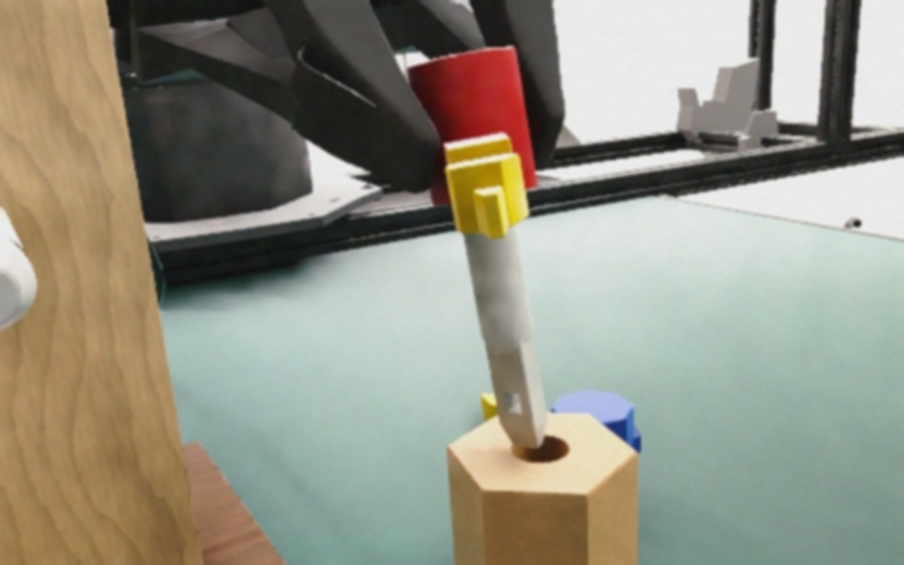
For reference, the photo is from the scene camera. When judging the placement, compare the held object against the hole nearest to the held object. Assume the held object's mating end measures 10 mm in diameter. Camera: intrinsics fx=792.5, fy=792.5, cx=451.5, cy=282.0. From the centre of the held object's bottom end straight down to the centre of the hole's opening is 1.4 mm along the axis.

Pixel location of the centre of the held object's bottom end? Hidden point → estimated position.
[527, 445]
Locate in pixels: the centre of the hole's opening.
[540, 448]
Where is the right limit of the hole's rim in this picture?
[569, 448]
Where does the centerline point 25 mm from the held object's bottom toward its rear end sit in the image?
[505, 322]
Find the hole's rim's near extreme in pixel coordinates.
[540, 463]
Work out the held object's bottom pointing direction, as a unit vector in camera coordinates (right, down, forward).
[0.18, 0.97, 0.19]
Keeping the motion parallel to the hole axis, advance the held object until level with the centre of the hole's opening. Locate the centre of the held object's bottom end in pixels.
[527, 451]
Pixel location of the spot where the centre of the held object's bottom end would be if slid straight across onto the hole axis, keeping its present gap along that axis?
[539, 442]
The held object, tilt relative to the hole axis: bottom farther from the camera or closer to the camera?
Closer
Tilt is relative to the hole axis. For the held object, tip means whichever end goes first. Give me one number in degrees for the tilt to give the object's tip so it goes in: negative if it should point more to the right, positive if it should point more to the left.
+7°
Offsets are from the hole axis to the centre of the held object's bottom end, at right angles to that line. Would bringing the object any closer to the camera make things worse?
Yes
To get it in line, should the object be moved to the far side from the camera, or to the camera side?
To the far side from the camera, 1.2 mm.
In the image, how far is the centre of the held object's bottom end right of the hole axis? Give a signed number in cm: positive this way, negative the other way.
-0.24
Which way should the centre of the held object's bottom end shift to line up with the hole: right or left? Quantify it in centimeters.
0.24 cm right
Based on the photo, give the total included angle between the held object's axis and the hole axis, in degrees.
9
